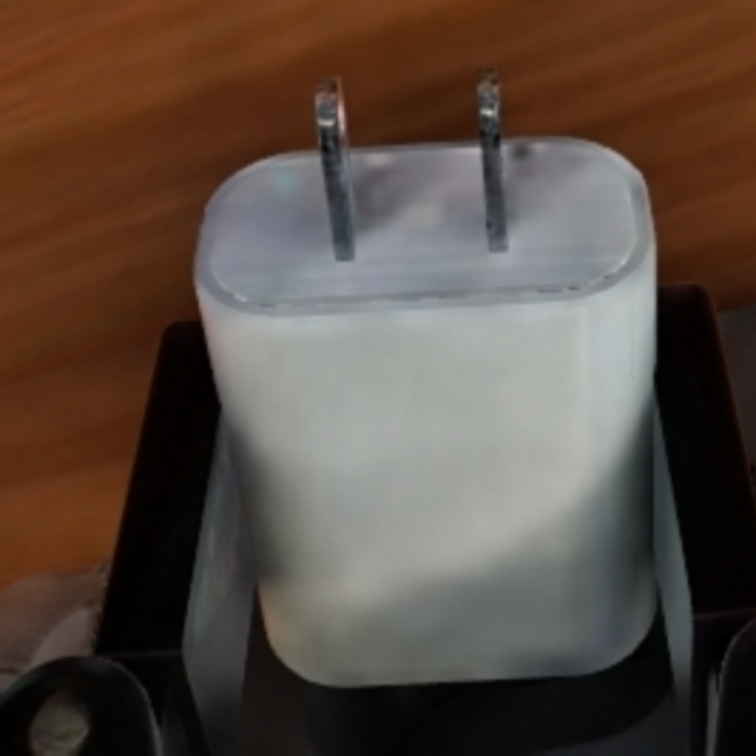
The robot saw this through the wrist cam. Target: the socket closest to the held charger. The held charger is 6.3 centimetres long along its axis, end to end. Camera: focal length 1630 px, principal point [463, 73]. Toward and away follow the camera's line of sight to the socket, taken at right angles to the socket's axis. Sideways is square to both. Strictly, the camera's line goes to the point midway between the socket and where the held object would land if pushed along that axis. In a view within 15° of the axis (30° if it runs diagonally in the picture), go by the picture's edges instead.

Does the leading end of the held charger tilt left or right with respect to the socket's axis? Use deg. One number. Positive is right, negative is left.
-14.2
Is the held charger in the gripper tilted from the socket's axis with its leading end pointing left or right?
left
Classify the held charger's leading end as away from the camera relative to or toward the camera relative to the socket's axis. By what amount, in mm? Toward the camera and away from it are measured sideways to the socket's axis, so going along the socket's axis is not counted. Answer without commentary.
2.7 mm away
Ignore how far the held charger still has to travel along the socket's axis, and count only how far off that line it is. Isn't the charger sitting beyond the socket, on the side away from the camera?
Yes
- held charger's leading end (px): [460, 586]
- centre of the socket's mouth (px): [488, 655]
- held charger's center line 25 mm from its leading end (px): [442, 408]
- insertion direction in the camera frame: [0.33, 0.79, 0.53]
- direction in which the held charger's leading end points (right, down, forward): [0.07, 0.83, 0.55]
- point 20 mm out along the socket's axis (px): [421, 530]
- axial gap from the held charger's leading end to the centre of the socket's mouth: 7.7 mm
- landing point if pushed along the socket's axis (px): [484, 632]
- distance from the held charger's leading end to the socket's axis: 2.8 mm
